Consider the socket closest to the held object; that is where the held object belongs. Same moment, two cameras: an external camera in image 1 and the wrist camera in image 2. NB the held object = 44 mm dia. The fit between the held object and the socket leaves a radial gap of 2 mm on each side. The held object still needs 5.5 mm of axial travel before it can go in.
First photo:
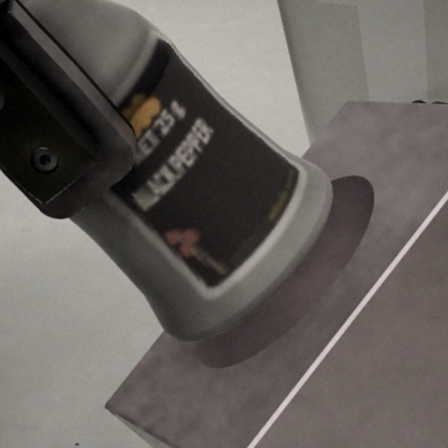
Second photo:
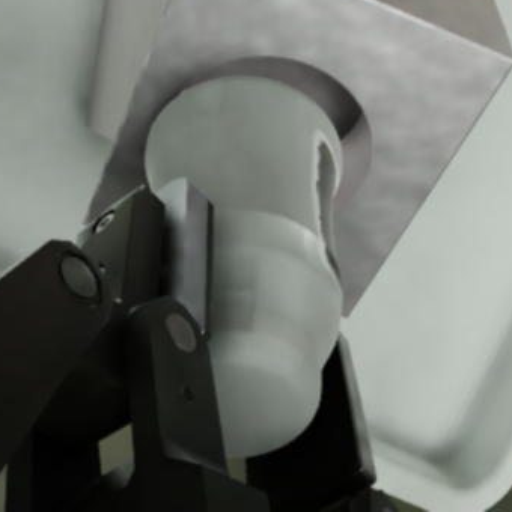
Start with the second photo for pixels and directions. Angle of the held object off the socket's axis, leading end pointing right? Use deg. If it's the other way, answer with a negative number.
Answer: -4

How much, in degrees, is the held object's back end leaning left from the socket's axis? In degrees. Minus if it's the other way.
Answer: -4

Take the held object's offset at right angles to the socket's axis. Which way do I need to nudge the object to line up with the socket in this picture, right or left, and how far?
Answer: Right, 5 mm

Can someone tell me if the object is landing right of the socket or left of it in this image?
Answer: It's landing left of it.

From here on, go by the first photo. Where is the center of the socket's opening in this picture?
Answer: (283, 270)

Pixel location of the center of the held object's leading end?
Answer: (249, 256)

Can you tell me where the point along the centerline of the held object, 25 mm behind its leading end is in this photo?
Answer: (162, 173)

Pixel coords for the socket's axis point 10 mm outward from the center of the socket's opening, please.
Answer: (246, 238)

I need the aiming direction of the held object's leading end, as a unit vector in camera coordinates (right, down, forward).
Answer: [0.69, 0.63, 0.36]

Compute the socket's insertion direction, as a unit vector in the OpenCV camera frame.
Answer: [0.72, 0.62, 0.30]

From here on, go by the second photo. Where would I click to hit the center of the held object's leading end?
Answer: (244, 159)

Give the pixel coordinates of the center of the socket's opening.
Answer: (268, 149)

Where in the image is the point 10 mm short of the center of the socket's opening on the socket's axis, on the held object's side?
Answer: (265, 173)

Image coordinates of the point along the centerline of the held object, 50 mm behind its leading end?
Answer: (236, 318)

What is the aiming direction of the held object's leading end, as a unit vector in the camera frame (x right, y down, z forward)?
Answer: [-0.02, -0.55, 0.83]

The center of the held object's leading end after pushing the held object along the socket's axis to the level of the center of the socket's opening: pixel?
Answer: (246, 146)

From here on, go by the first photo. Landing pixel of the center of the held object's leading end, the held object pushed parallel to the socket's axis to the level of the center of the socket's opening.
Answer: (268, 273)
